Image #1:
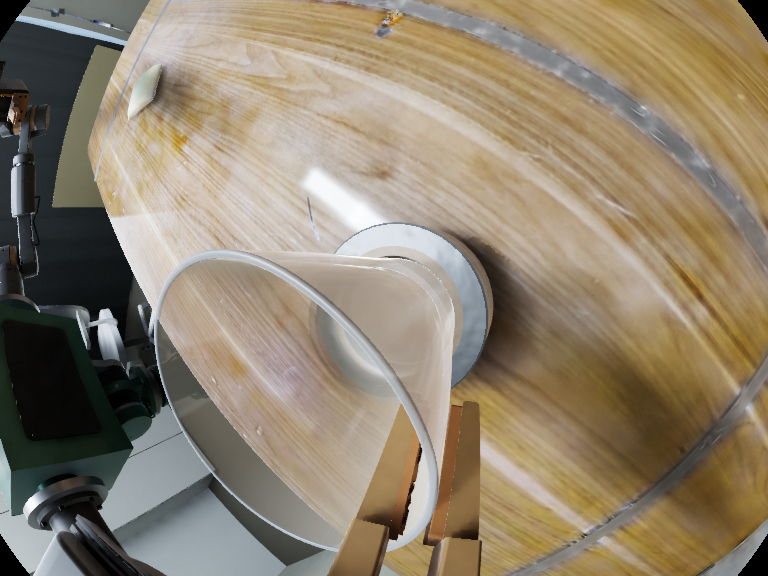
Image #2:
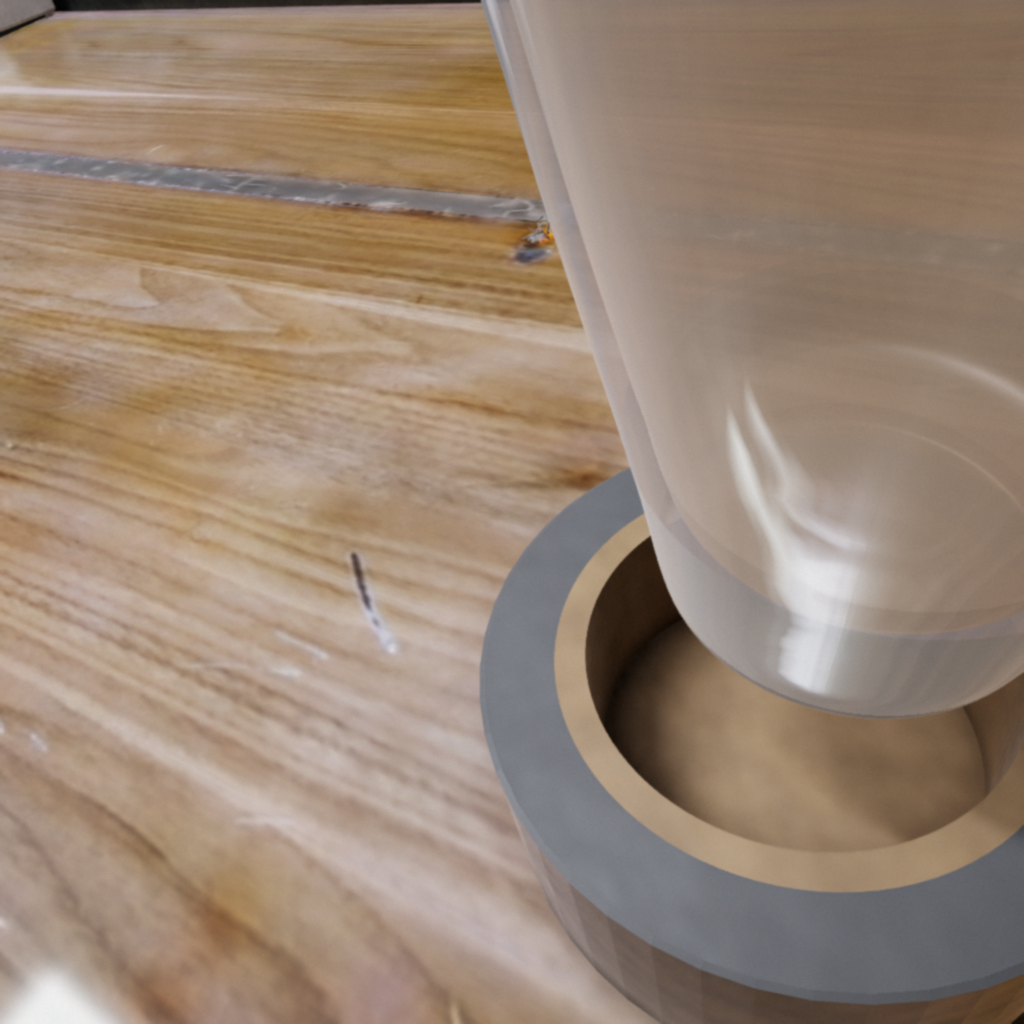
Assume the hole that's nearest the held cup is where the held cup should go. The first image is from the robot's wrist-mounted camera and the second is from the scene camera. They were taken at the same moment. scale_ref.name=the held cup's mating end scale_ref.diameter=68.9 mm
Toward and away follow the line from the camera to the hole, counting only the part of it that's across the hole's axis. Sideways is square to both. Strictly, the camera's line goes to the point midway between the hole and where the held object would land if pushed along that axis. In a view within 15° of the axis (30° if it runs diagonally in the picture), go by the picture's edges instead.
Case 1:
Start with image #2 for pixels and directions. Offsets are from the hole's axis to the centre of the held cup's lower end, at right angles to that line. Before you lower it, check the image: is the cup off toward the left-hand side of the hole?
No

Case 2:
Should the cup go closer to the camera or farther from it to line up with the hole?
Closer

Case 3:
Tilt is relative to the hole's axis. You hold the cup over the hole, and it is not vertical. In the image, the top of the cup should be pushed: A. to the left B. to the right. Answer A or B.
A

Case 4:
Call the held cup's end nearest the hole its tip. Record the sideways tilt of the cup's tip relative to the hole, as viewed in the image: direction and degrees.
Left, 3°

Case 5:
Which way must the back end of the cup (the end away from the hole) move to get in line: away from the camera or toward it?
Away from the camera

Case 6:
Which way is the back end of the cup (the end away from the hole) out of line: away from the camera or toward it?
Toward it

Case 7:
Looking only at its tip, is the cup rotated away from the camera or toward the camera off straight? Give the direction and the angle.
Away from the camera, 5°
